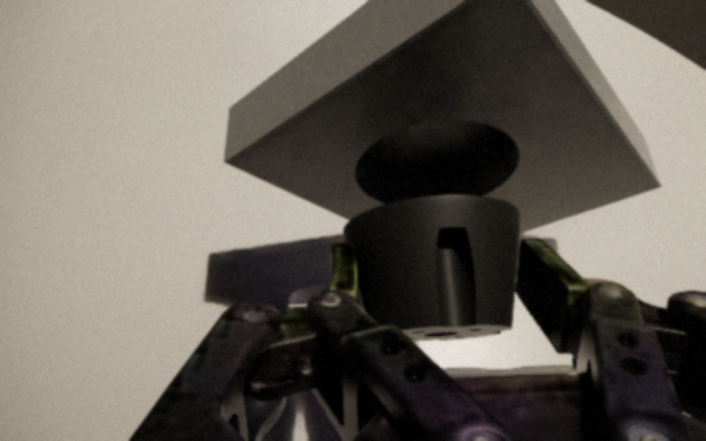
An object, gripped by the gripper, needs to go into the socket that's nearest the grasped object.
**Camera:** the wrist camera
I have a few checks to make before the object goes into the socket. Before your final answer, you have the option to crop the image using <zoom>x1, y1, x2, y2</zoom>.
<zoom>230, 31, 640, 441</zoom>
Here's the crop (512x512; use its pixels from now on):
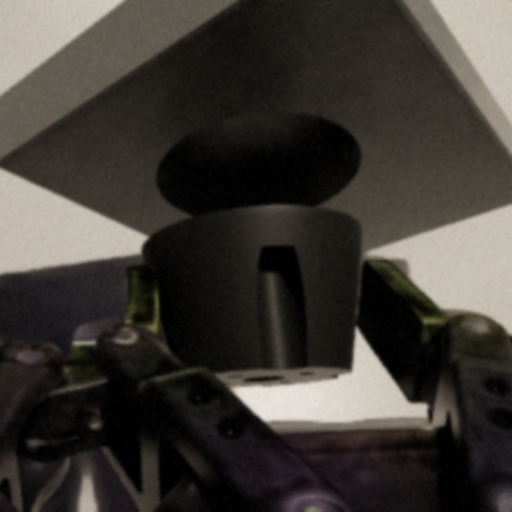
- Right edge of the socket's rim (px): (361, 161)
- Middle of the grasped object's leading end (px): (249, 246)
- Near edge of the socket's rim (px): (250, 114)

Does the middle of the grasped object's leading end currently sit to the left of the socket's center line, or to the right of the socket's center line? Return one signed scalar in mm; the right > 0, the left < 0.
-4.6

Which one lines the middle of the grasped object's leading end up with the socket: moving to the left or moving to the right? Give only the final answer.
Right
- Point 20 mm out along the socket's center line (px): (263, 230)
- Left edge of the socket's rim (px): (157, 188)

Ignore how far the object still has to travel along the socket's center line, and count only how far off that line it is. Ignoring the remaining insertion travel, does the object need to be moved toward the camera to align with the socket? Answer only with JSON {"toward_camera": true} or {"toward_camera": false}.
{"toward_camera": false}

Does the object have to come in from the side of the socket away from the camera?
No
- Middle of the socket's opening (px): (256, 175)
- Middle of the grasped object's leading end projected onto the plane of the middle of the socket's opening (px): (240, 163)
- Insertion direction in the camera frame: [-0.03, -0.89, 0.45]

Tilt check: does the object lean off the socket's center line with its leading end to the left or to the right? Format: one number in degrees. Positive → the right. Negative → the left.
1
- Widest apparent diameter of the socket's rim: 206 px
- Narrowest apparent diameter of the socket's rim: 107 px

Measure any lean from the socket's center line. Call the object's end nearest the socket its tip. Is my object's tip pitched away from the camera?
No.

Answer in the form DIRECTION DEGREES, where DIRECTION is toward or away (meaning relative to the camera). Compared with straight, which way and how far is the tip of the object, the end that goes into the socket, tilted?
toward 7
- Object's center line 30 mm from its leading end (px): (260, 350)
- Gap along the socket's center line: 28.7 mm
